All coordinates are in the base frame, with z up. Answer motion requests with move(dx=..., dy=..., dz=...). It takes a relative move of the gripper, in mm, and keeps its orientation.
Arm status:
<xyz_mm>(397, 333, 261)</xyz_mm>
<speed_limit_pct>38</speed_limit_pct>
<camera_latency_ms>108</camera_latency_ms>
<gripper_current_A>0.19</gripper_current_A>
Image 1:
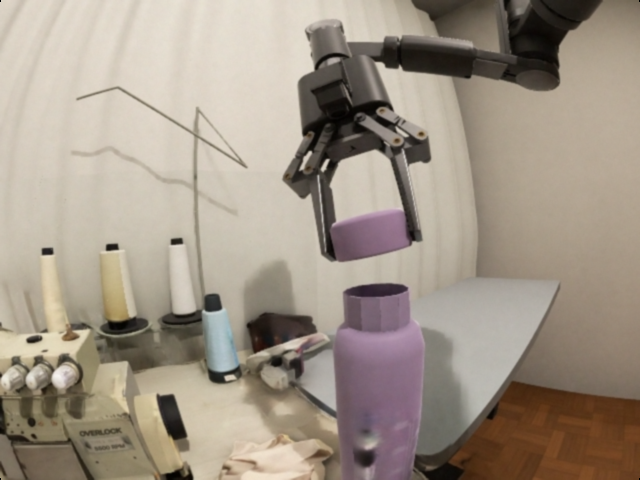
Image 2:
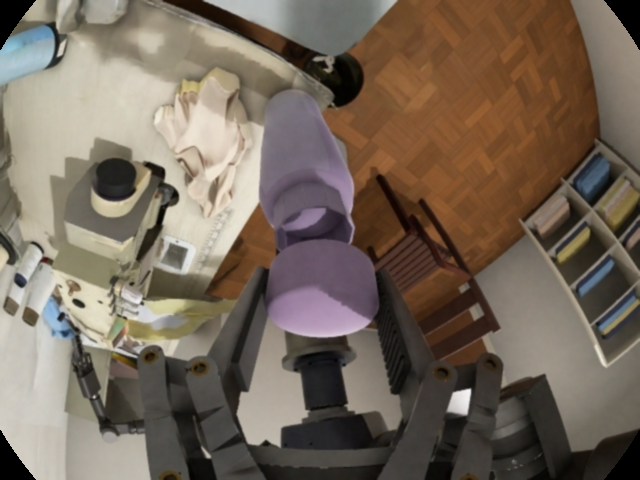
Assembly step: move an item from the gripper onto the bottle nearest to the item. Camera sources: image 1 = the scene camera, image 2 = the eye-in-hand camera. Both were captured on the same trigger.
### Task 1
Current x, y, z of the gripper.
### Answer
(397, 333, 261)
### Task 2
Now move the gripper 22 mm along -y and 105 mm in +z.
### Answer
move(dx=0, dy=-22, dz=105)
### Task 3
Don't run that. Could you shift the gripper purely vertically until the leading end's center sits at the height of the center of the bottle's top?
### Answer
move(dx=0, dy=0, dz=-27)
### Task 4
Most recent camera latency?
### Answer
108 ms
